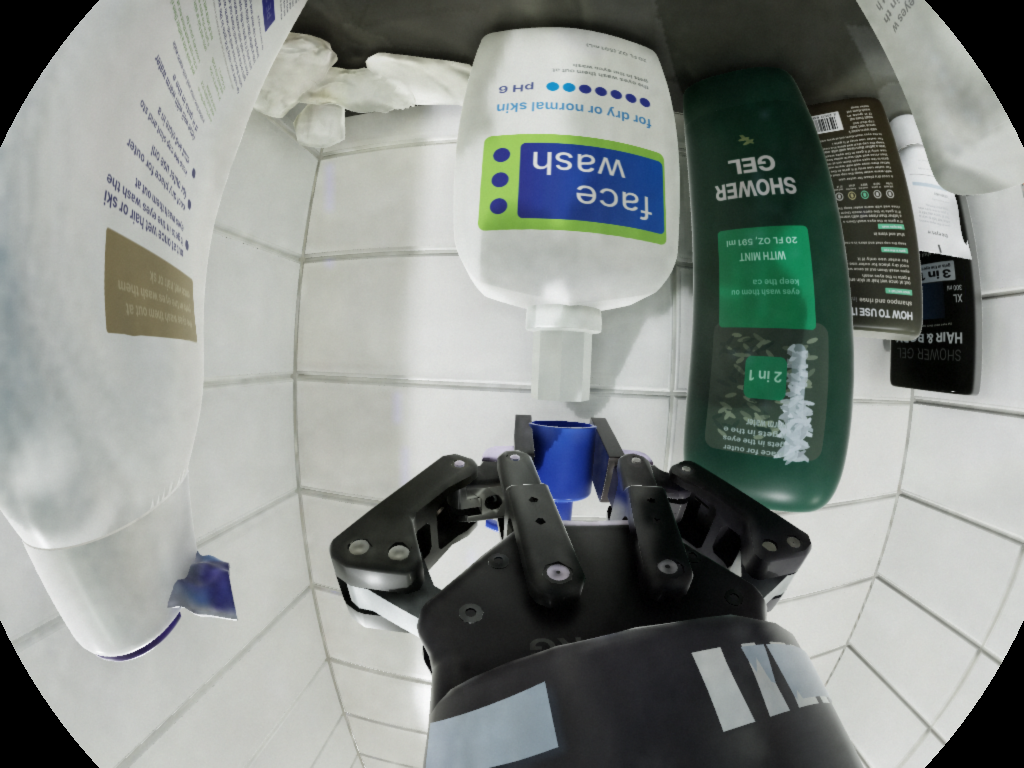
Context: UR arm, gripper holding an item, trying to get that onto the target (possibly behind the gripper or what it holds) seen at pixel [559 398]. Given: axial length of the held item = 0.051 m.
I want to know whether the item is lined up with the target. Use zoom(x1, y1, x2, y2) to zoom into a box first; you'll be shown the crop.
zoom(460, 350, 620, 510)
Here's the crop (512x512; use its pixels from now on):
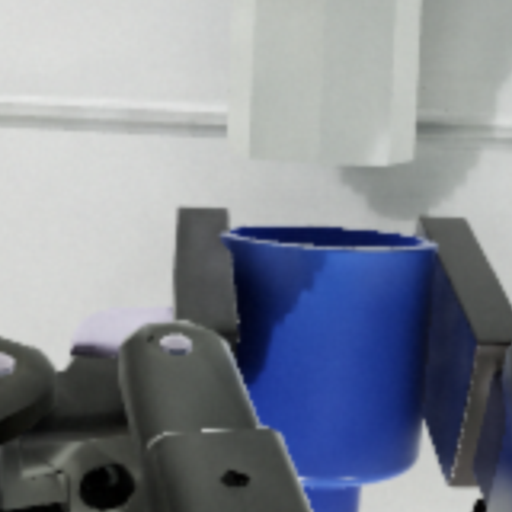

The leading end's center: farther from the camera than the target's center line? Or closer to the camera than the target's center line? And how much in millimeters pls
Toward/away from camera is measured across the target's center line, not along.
Unclear from this view: probably between 5.0 mm closer and 16.0 mm farther. I'd look again from closer, or from another side.

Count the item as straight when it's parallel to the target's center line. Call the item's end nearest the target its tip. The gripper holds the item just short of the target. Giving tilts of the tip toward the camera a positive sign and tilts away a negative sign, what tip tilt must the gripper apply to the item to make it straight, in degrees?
+3°
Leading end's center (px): (327, 236)
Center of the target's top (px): (319, 156)
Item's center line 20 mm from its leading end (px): (318, 380)
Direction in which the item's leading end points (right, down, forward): [0.05, -1.00, 0.00]
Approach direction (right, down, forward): [0.04, -1.00, -0.06]
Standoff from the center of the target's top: 10.8 mm
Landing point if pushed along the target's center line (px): (332, 156)
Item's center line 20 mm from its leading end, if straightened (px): (318, 379)
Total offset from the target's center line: 1.7 mm
